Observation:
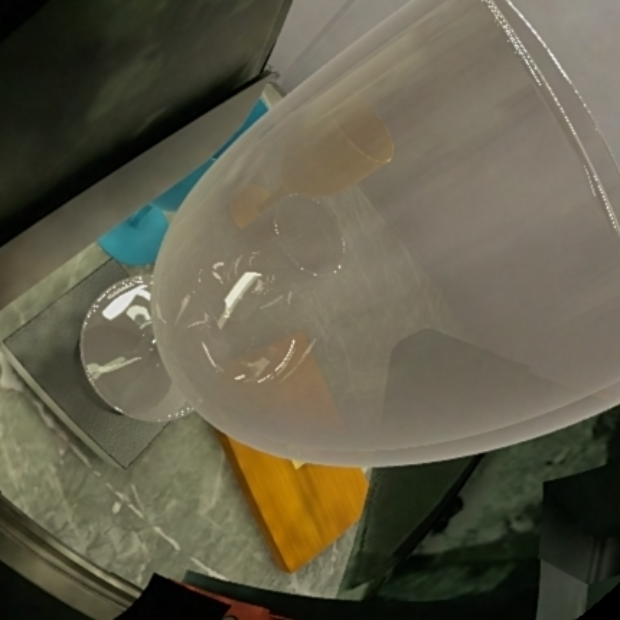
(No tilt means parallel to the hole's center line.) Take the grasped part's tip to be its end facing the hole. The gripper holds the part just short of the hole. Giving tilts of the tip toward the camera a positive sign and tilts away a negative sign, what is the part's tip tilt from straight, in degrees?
-4°

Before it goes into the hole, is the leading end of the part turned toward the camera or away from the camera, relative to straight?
away

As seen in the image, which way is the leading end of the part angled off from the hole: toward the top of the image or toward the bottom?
top

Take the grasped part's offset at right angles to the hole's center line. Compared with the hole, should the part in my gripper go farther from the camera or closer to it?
It should go farther from the camera.
